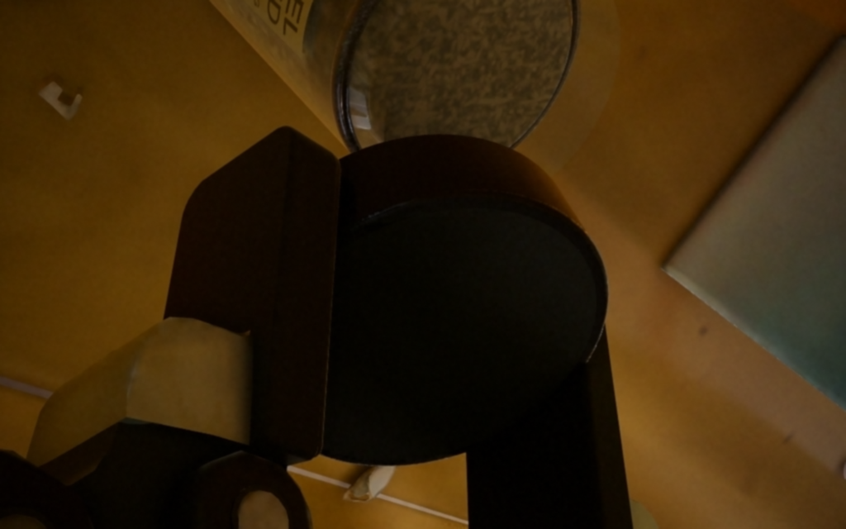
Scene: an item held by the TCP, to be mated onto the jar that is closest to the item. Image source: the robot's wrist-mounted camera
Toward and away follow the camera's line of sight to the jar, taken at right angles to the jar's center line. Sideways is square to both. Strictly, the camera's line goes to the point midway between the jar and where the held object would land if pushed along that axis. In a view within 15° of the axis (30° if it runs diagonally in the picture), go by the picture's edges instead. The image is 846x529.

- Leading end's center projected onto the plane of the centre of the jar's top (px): (363, 225)
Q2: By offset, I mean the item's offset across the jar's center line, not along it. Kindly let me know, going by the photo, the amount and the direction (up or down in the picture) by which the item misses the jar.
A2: Down, 26.8 mm
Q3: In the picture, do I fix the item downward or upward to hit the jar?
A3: Fix it upward in the picture.
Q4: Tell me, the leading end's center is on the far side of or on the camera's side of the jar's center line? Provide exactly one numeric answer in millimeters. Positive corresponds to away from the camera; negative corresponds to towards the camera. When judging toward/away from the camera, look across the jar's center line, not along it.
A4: -4.2
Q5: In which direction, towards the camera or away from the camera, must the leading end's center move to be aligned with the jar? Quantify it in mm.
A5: Away, 4.2 mm
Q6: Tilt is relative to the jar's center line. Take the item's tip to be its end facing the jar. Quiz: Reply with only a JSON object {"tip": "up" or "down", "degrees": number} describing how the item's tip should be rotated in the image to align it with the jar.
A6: {"tip": "down", "degrees": 12}
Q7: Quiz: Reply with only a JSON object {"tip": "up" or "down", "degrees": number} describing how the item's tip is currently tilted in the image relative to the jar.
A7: {"tip": "up", "degrees": 12}
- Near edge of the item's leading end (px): (298, 183)
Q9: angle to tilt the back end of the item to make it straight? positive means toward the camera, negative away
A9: -12°
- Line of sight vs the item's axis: 43 degrees
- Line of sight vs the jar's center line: 48 degrees
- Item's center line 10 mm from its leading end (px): (432, 334)
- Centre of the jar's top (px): (509, 99)
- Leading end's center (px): (412, 282)
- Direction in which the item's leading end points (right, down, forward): [-0.26, -0.62, 0.74]
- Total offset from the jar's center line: 27.2 mm
